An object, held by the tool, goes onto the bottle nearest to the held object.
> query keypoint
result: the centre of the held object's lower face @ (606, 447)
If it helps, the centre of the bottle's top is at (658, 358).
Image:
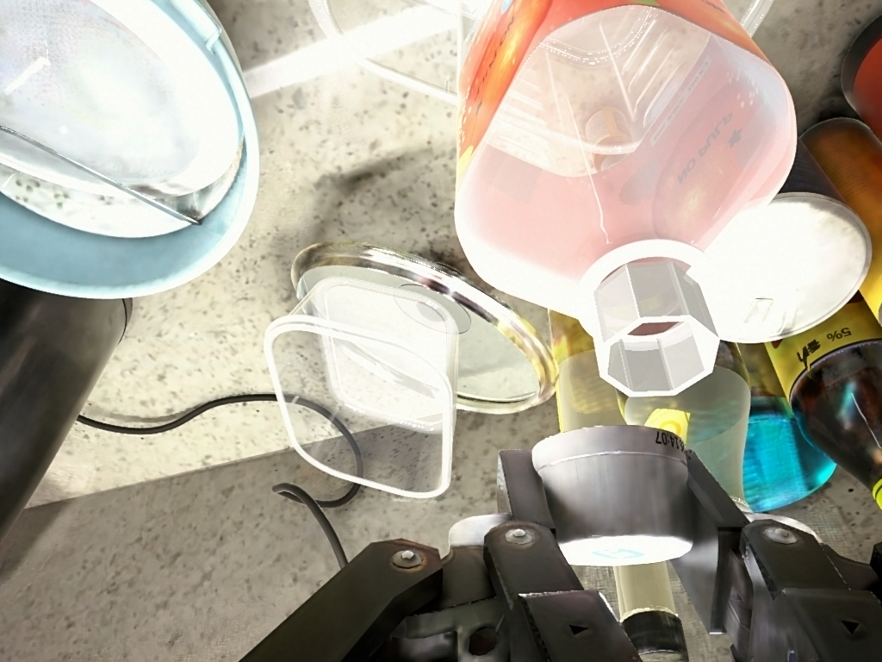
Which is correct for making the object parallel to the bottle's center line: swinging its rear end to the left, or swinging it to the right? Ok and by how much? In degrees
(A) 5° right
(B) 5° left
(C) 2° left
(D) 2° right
A

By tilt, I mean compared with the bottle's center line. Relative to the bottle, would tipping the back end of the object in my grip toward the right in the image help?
Yes

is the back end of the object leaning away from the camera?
yes

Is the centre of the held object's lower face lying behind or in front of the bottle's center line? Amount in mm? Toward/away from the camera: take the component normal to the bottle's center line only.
Behind, 9 mm

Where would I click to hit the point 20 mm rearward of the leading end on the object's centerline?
(617, 544)

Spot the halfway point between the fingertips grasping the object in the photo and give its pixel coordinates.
(592, 490)

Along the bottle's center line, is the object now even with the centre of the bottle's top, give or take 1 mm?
No

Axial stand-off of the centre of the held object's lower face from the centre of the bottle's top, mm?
14 mm

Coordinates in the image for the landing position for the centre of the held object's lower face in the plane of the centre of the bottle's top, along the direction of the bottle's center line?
(598, 399)
